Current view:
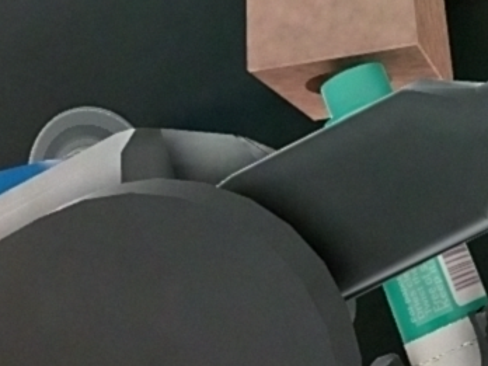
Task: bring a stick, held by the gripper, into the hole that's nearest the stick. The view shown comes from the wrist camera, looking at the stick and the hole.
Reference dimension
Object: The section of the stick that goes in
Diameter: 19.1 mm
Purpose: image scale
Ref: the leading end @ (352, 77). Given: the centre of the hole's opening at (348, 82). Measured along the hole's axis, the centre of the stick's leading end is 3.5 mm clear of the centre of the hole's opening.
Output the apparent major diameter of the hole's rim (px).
88

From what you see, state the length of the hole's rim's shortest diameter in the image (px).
26

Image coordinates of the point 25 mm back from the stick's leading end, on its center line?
(392, 182)

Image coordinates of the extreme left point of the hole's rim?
(304, 86)

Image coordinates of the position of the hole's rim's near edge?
(347, 69)

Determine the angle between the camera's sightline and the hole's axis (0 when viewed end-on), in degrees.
73

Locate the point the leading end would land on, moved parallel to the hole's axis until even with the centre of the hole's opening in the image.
(351, 63)

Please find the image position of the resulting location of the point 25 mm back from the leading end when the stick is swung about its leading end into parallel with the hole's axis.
(359, 190)

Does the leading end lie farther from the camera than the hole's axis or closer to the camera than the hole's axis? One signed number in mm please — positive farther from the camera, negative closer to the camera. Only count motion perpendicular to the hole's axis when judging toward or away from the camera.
-15.2

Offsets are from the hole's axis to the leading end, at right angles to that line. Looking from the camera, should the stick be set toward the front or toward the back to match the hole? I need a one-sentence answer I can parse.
It should be set toward the back.

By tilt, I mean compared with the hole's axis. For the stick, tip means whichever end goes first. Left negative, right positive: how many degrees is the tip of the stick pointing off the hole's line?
-17°
